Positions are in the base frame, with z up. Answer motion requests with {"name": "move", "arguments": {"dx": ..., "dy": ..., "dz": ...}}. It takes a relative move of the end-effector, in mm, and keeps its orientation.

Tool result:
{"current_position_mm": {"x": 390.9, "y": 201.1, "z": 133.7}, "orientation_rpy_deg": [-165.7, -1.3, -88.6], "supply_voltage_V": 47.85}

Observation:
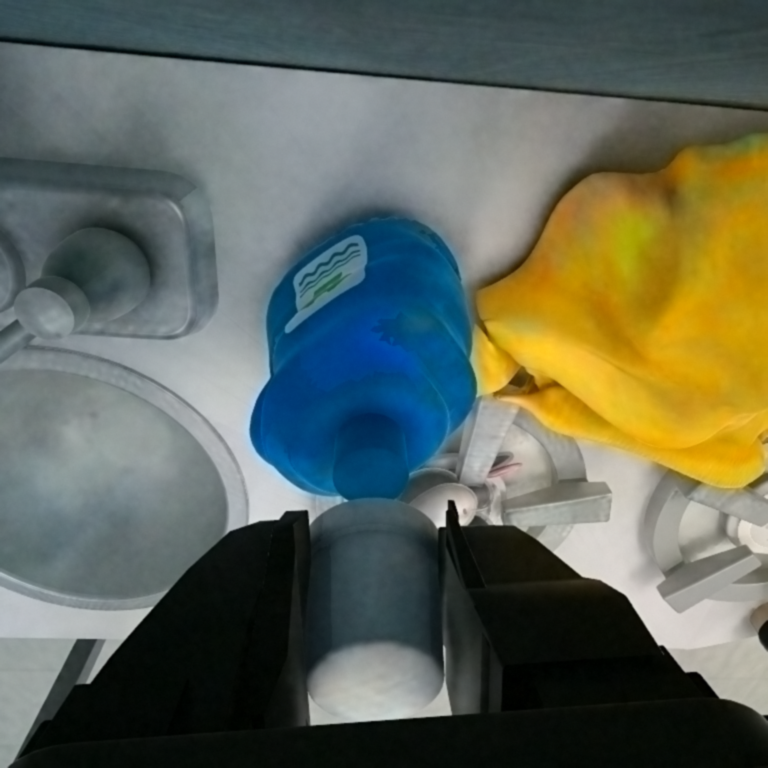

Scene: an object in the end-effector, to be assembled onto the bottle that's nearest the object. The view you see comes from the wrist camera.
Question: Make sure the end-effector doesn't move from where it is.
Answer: {"name": "move", "arguments": {"dx": 0.0, "dy": 0.0, "dz": 0.0}}
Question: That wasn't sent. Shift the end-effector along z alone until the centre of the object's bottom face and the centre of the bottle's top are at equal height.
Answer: {"name": "move", "arguments": {"dx": 0.0, "dy": 0.0, "dz": -16.0}}
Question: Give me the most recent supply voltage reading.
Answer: 47.85 V
